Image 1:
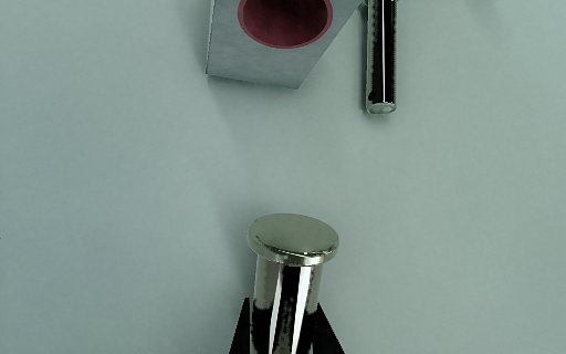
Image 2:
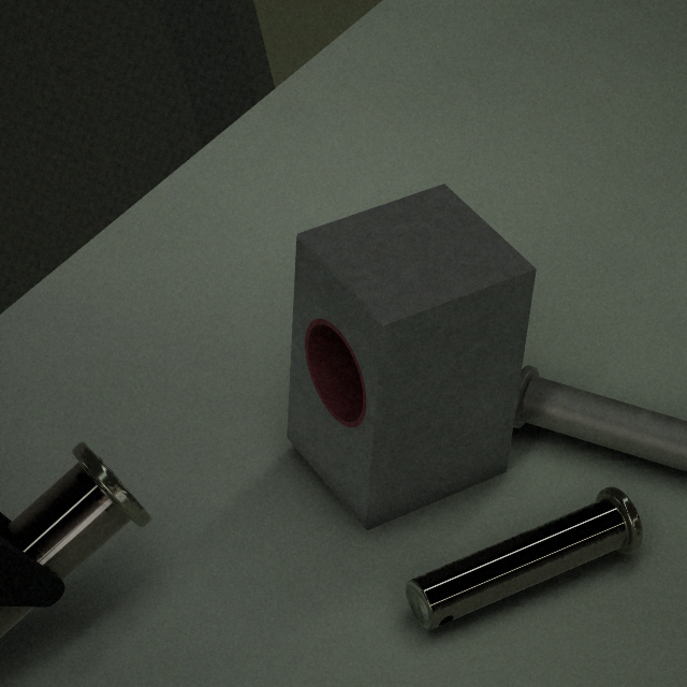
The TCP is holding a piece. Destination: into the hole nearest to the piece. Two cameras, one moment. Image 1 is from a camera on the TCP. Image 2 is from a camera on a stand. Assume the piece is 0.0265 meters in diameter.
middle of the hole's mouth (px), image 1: x=285, y=18
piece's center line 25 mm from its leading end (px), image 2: x=42, y=546
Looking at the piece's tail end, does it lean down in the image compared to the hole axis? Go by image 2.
yes
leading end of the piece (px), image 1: x=294, y=229
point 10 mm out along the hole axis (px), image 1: x=284, y=46
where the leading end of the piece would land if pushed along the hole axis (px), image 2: x=343, y=392
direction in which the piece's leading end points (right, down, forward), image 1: [0.10, -0.96, -0.26]
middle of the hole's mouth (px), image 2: x=335, y=373
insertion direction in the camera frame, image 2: [0.84, -0.31, 0.43]
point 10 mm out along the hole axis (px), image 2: x=302, y=385
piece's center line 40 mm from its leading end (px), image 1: x=280, y=343
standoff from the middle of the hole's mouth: 66 mm
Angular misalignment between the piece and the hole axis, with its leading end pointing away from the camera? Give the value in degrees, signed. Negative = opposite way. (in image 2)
-20
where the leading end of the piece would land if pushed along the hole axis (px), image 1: x=294, y=28
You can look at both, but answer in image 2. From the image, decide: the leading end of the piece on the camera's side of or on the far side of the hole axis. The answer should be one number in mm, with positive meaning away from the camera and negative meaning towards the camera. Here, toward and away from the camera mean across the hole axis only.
-1
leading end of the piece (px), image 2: x=118, y=479
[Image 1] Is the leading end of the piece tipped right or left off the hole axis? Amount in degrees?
right, 6°
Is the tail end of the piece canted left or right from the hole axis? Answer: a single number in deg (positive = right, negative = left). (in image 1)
-6
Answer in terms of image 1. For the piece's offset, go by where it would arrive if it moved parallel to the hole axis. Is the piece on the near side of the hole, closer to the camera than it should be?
No
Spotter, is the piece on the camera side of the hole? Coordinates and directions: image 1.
No
